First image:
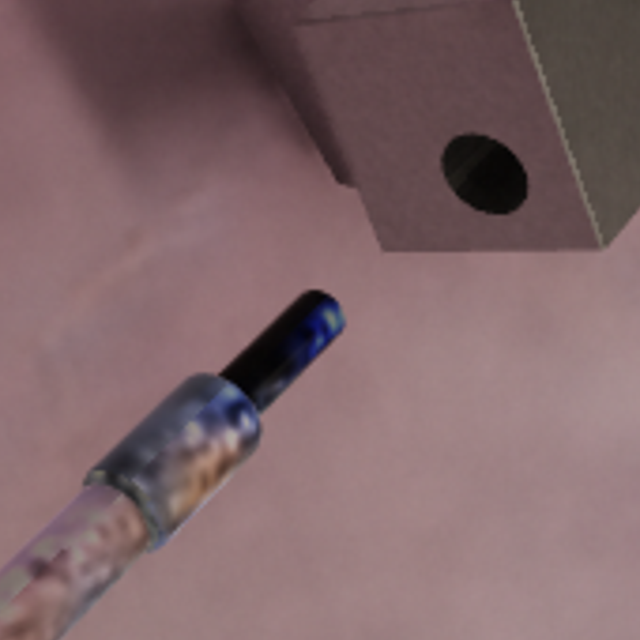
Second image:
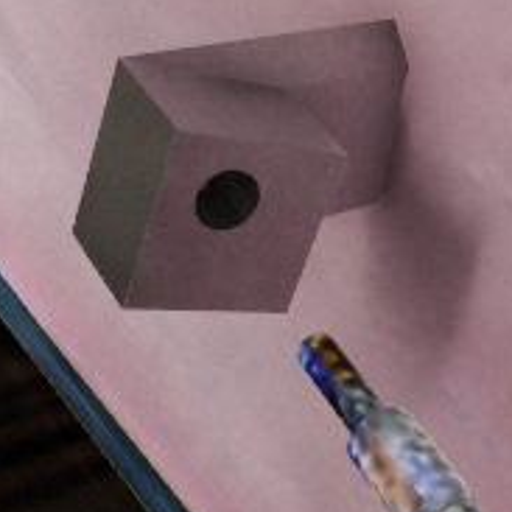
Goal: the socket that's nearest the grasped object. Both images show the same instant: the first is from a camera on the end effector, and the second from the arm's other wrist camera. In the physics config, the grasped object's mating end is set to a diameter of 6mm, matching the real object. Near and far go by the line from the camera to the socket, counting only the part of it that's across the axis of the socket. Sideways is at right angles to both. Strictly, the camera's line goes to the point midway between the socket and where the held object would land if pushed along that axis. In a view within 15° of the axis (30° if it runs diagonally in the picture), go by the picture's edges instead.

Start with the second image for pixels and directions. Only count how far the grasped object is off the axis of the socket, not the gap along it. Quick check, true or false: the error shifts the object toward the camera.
False
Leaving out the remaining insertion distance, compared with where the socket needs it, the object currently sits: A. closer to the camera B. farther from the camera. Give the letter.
B
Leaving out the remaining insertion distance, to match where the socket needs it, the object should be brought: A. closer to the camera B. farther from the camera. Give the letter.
A
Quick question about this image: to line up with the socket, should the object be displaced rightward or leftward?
It should be displaced rightward.
